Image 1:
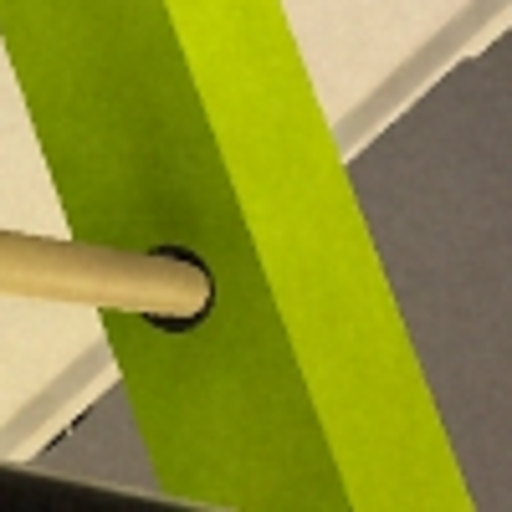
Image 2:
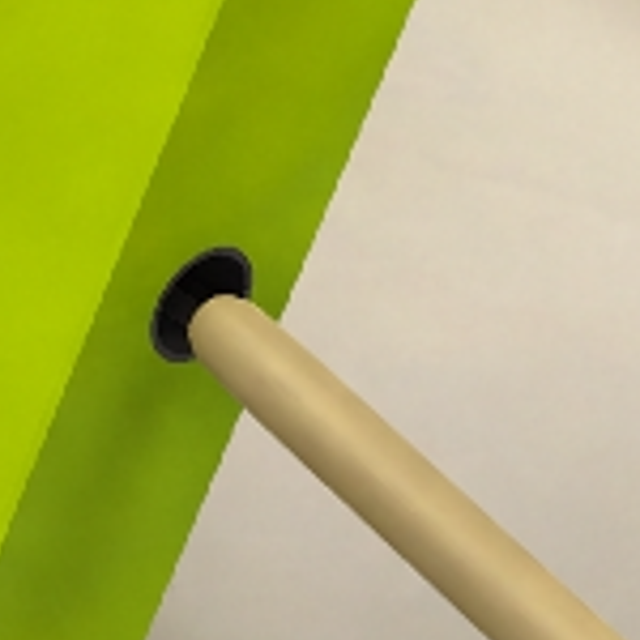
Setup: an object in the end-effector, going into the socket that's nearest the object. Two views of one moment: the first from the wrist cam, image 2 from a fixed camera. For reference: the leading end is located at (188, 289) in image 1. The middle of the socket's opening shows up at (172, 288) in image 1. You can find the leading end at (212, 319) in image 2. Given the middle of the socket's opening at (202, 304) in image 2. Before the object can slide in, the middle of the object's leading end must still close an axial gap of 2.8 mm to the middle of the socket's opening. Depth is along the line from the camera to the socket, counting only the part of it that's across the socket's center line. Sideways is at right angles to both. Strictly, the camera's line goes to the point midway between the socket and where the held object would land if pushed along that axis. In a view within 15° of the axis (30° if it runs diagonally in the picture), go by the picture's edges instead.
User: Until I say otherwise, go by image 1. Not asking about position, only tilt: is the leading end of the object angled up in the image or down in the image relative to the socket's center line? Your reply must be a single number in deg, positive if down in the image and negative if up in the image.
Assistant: 6
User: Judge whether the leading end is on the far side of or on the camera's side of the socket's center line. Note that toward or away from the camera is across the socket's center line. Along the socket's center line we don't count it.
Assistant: Camera's side
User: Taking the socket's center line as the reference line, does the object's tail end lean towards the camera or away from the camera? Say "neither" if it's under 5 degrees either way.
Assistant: neither
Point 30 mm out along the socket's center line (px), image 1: (39, 308)
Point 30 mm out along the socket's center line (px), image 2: (589, 589)
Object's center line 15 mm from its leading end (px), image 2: (389, 484)
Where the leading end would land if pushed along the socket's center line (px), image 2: (177, 294)
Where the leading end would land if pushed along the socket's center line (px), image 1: (200, 287)
